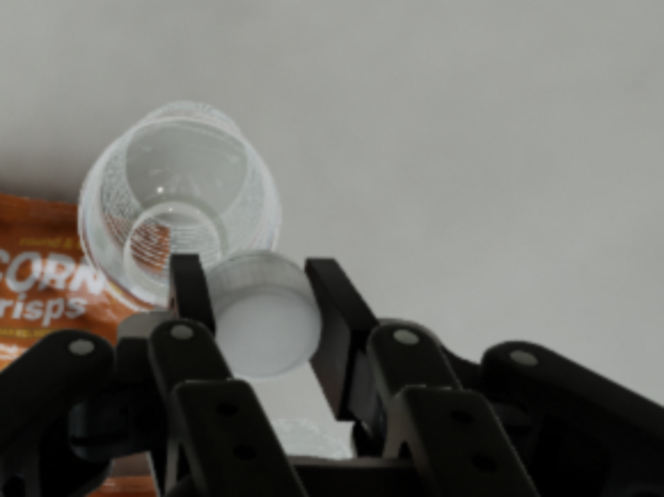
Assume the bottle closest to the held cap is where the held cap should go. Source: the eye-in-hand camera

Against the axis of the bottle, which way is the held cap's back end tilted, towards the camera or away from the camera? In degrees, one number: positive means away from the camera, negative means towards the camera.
17
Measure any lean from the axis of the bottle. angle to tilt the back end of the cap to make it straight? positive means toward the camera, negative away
+17°
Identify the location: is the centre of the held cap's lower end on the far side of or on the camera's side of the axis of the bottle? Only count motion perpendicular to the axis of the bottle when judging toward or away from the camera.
far side
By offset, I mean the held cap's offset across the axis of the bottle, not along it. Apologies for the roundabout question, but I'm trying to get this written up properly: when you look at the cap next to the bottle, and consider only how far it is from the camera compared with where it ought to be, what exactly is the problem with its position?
It's too far from the camera
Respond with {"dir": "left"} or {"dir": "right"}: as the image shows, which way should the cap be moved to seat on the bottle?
{"dir": "left"}
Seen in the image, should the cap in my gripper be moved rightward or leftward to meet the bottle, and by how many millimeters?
Leftward, 19.0 mm
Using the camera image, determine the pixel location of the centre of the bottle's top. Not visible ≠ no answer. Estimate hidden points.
(173, 247)
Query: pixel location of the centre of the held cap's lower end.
(251, 299)
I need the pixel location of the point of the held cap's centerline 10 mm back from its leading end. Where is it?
(257, 324)
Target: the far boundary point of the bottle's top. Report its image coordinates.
(177, 299)
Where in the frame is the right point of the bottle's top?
(229, 244)
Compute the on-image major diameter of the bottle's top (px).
110 px
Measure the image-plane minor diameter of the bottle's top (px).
106 px
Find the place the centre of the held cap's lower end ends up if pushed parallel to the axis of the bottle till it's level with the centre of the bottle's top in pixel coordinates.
(246, 274)
